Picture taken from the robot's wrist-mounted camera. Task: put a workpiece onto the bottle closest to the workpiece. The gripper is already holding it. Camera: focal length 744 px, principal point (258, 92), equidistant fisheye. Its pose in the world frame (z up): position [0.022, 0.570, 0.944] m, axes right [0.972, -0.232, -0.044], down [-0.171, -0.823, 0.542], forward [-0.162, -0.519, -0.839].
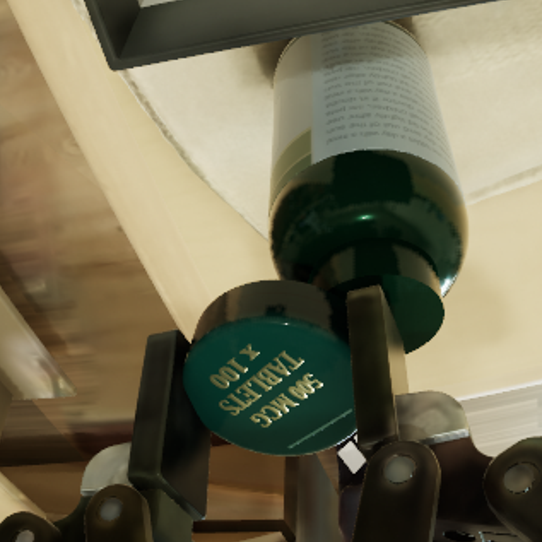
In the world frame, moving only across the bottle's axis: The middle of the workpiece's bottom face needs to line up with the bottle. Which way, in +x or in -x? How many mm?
20.7 mm +x

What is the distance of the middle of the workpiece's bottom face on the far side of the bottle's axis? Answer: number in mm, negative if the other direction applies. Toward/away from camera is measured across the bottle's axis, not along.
1.7

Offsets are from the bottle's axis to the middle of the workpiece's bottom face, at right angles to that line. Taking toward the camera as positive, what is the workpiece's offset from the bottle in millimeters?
-1.7 mm

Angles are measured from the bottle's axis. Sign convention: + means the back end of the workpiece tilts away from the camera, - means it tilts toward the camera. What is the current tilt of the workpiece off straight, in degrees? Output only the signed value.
-13

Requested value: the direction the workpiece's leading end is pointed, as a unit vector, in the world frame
[0.05, -0.24, -0.97]

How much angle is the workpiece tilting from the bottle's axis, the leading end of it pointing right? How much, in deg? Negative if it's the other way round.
5

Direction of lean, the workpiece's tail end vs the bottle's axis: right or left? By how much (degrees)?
5 deg left

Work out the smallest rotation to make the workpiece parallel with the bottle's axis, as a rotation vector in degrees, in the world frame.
[14, 3, 0]

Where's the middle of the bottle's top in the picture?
(376, 320)

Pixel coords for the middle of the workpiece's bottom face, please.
(283, 352)

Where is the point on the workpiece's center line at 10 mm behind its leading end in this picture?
(278, 382)

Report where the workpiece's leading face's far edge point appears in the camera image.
(286, 416)

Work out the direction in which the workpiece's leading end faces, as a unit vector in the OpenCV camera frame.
[0.14, -0.34, 0.93]

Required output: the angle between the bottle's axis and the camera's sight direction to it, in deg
51

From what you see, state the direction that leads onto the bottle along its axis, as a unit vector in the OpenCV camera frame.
[0.04, -0.54, 0.84]

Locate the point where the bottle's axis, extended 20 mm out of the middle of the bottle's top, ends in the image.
(383, 394)

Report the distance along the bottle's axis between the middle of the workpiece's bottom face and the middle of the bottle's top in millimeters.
6.6 mm

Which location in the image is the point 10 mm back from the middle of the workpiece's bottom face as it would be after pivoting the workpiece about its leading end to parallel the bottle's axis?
(282, 389)

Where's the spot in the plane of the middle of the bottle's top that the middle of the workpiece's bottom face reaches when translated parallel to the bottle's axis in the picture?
(284, 329)

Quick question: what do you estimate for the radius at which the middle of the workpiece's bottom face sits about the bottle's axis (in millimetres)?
20.7
